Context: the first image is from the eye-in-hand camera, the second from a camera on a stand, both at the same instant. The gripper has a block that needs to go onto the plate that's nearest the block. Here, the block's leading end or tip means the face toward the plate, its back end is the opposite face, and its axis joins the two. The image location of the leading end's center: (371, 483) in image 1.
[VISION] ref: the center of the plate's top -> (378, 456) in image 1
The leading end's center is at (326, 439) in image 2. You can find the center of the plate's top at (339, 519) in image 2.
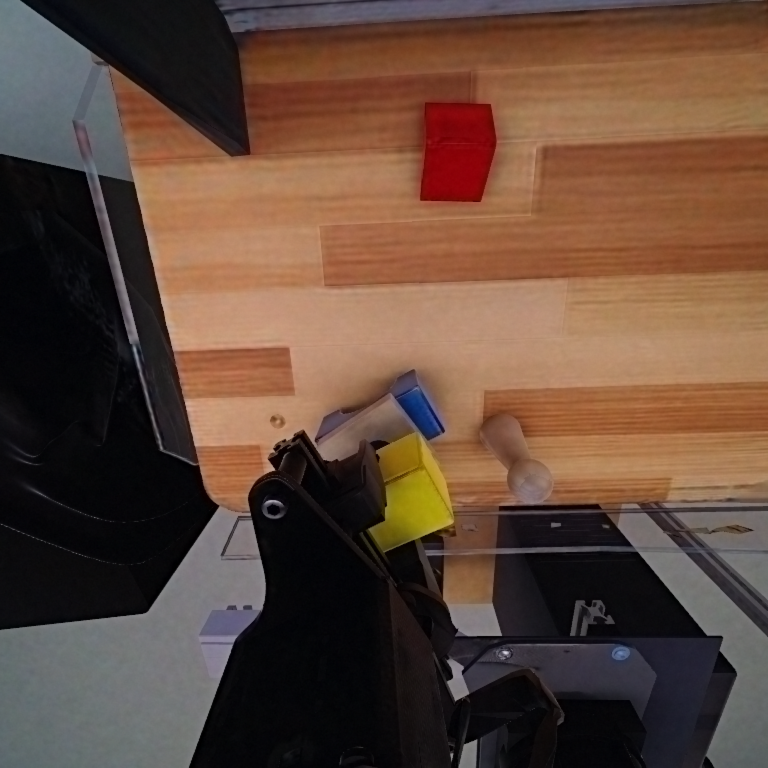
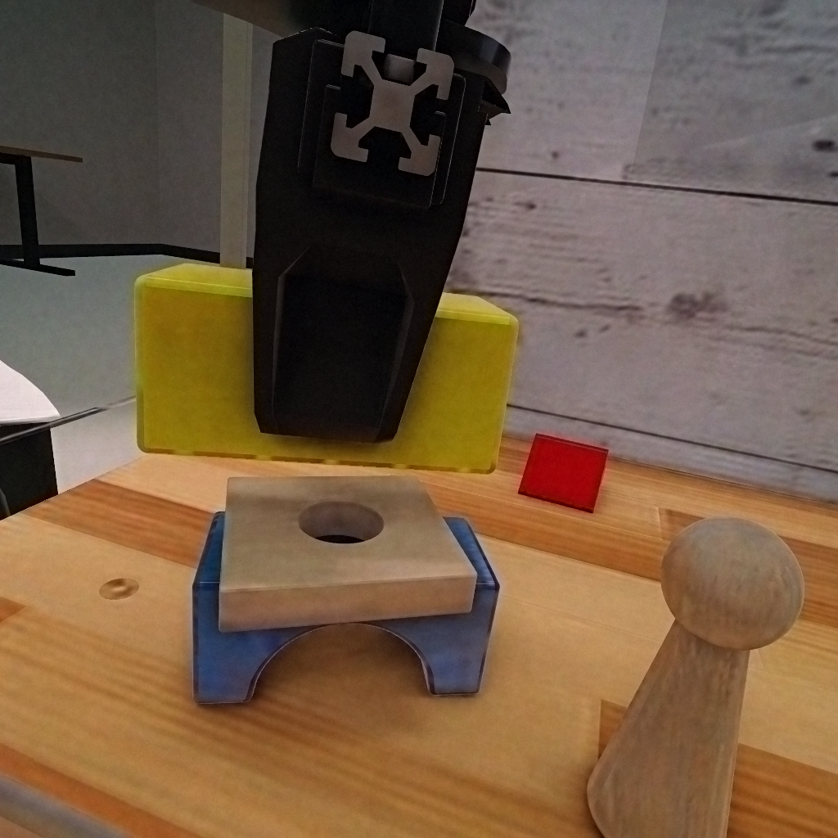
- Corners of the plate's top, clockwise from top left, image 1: (314, 448), (390, 397), (442, 464), (367, 509)
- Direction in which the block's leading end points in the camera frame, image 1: [0.02, -0.30, 0.95]
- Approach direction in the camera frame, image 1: [0.02, -0.33, 0.94]
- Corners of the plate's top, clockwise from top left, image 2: (224, 475), (418, 474), (481, 574), (217, 590)
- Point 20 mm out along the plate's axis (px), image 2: (346, 428)
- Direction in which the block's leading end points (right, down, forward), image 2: [-0.12, 0.95, 0.30]
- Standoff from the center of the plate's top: 18.1 mm
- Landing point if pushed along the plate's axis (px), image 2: (320, 522)
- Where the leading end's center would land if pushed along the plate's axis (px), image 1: (373, 462)
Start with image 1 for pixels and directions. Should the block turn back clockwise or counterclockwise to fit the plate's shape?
counterclockwise
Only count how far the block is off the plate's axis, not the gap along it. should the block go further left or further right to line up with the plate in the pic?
further right
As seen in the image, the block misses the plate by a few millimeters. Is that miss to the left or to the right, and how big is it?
To the left, 2.4 mm
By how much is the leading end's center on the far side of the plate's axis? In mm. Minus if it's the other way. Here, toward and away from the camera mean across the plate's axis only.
+3.4
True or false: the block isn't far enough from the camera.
False
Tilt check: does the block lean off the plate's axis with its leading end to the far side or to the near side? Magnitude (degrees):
1.4° to the far side
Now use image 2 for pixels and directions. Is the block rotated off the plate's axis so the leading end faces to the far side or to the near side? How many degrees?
1.2° to the near side
